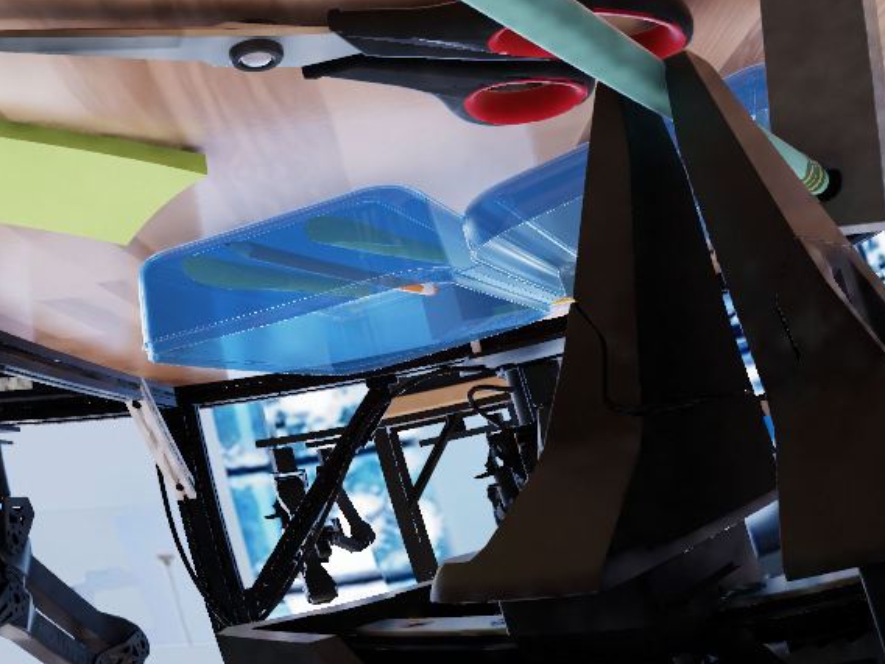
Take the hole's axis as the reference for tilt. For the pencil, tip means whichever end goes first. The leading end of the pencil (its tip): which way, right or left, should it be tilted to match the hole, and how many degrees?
Left, 5°

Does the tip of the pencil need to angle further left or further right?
Further left

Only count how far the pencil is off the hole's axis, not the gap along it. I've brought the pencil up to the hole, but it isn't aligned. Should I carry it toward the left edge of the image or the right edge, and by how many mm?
The right edge, 0.7 mm

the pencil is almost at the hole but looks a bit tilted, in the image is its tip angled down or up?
its tip is angled down.

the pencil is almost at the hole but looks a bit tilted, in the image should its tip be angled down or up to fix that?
its tip should be angled up.

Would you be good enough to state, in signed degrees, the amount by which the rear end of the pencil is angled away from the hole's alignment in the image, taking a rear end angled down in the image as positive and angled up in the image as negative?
-4°
